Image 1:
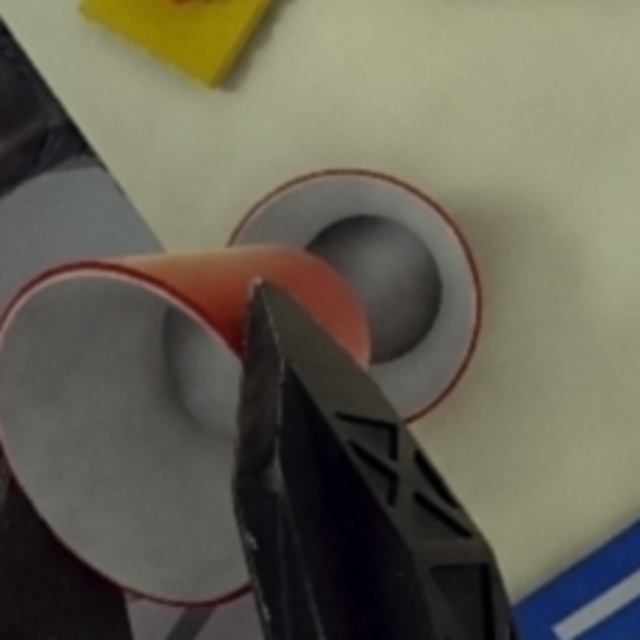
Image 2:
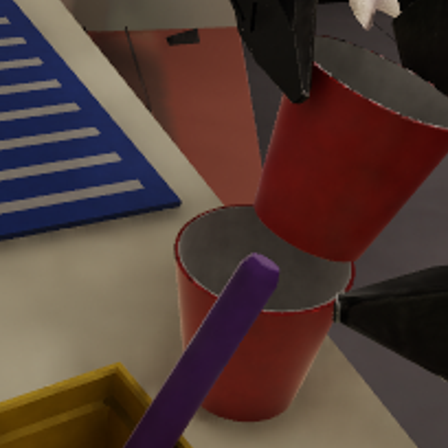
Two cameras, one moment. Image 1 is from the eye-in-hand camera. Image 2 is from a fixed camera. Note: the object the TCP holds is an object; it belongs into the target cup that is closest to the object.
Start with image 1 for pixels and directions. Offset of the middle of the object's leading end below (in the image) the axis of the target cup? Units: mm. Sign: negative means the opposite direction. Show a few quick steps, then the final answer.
Leading end at [282, 334], target cup at [344, 306]
Gap along the axis ≈ 9.6 mm
Pushed straight in, it lands at [293, 328]
Its miss has a component of 23.9 px down in the image
Scale that way ≈ 5.01 px/mm
Offset = 23.9 / 5.01 = 4.8 mm
=> 4.8
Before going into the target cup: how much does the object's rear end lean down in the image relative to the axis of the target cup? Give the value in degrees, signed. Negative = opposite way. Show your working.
Leading end at [282, 334]
50 mm back along its center line: [122, 448]
If it were straight, that would be at [199, 387]
The difference has a component of 71.9 px down in the image
At about 7.17 px/mm, that's 71.9 / 7.17 = 10.0 mm
Its rear end leans asin(10.0 / 50) = 12° that way, so its leading end points up in the image
=> 12
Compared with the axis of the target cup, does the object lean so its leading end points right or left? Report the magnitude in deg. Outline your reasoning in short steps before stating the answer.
Leading end at [282, 334]
50 mm back along its center line: [122, 448]
If it were straight, that would be at [199, 387]
The difference has a component of 85.6 px left
At about 6.91 px/mm, that's 85.6 / 6.91 = 12.4 mm
Its rear end leans asin(12.4 / 50) = 14° that way, so its leading end points right
=> right, 14 deg
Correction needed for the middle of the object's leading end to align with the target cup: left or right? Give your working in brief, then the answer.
Leading end at [282, 334], target cup at [344, 306]
Gap along the axis ≈ 9.6 mm
Pushed straight in, it lands at [293, 328]
Its miss has a component of 51.3 px left
Scale that way ≈ 4.97 px/mm
Offset = 51.3 / 4.97 = 10.3 mm
=> right
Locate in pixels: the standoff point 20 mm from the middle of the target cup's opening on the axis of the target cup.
[328, 317]
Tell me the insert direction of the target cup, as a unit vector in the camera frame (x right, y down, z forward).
[0.24, -0.13, 0.96]
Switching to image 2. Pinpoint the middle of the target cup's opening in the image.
[265, 256]
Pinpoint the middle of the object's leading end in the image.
[307, 228]
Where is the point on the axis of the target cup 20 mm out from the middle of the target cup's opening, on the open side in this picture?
[276, 200]
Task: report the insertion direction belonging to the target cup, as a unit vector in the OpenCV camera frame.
[-0.16, 0.84, 0.52]
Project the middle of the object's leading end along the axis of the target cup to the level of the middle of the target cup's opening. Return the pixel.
[301, 254]
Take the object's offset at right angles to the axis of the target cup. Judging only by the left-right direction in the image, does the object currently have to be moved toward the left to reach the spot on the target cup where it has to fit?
Yes
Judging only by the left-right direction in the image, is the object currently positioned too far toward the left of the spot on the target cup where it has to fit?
No
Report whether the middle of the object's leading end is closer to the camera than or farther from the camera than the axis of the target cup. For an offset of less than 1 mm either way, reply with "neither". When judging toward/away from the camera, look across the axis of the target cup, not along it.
farther
